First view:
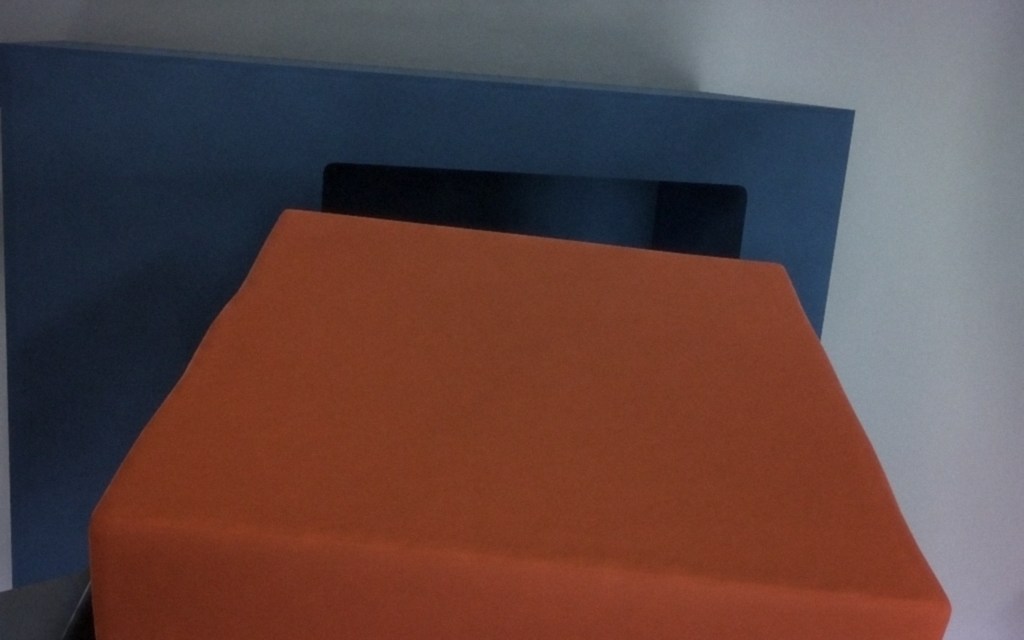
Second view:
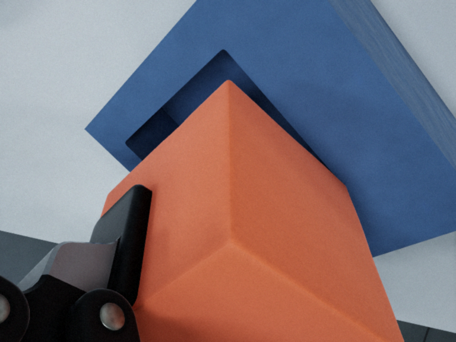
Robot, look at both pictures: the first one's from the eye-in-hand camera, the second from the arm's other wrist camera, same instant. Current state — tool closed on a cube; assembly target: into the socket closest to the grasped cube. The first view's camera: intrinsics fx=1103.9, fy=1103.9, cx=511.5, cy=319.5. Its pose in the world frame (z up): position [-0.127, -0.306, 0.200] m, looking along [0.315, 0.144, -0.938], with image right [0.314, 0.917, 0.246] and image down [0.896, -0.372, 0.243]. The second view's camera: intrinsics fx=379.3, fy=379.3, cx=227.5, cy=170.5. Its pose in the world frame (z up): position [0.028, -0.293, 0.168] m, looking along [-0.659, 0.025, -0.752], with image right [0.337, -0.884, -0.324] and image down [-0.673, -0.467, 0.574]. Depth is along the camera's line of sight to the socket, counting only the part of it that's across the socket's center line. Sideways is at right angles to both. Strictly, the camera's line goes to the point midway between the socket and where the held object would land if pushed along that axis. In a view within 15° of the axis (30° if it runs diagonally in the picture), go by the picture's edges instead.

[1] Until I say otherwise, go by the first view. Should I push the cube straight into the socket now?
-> No. Tilt the cube's back end 16 degrees to the right and 12 degrees toward the top of the picture, pivoting on its leading end. Shift the cube 6.4 mm to the right and 2.7 mm toward the top of the picture. Then push it straight in.
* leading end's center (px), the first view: (507, 453)
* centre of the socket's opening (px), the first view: (527, 396)
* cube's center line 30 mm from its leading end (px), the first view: (498, 611)
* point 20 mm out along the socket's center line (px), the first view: (568, 445)
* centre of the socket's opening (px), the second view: (222, 159)
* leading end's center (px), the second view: (226, 189)
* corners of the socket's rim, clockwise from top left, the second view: (123, 142), (223, 47), (338, 179), (221, 237)
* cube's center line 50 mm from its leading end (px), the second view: (229, 318)
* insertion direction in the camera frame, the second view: [0.32, -0.57, 0.75]
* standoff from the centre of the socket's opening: 14.0 mm
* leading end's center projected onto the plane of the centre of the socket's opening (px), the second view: (238, 167)
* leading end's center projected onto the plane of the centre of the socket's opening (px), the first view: (483, 418)
